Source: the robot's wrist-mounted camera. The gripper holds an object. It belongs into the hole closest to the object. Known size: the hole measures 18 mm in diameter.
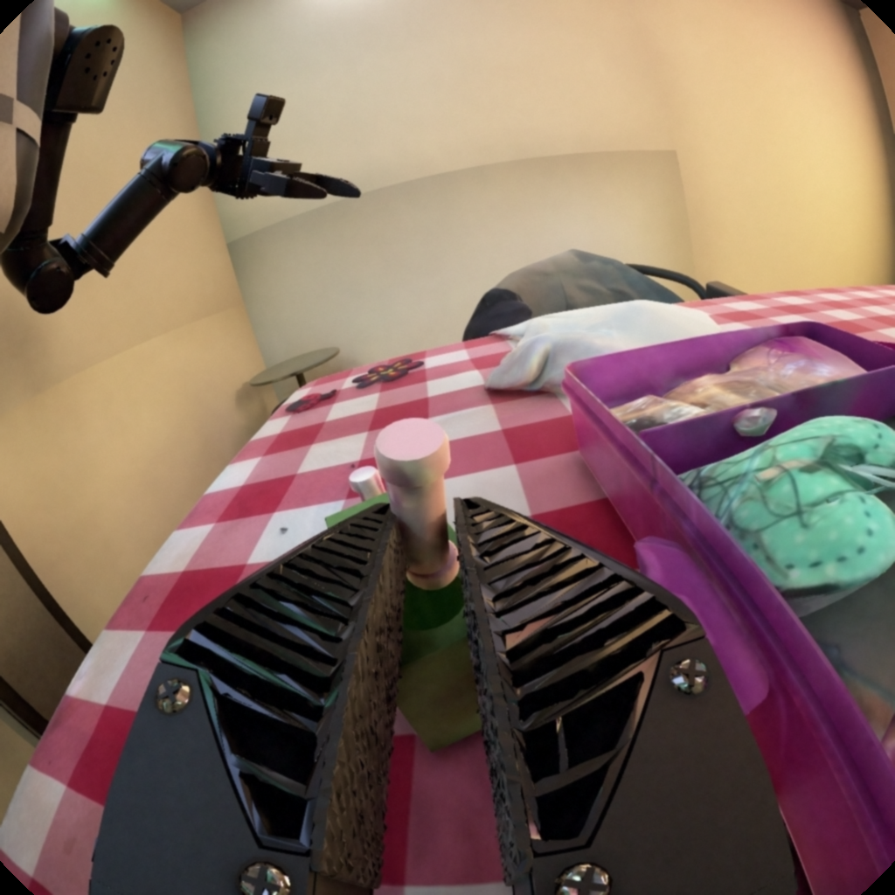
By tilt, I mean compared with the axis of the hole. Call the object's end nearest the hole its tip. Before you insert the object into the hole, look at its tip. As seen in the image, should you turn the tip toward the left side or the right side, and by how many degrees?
The right side, 5 degrees
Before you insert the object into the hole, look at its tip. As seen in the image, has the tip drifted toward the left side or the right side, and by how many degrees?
The left side, 5 degrees
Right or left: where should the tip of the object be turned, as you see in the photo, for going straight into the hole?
right
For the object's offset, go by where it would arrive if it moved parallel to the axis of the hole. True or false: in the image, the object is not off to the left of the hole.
True
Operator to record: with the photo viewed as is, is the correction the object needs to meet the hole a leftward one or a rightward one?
Leftward
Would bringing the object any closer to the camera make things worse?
No
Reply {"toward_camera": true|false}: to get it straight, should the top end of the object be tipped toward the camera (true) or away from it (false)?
{"toward_camera": false}
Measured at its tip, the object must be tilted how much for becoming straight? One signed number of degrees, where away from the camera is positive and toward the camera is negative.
-16°
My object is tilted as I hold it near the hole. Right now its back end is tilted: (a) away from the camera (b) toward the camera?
b
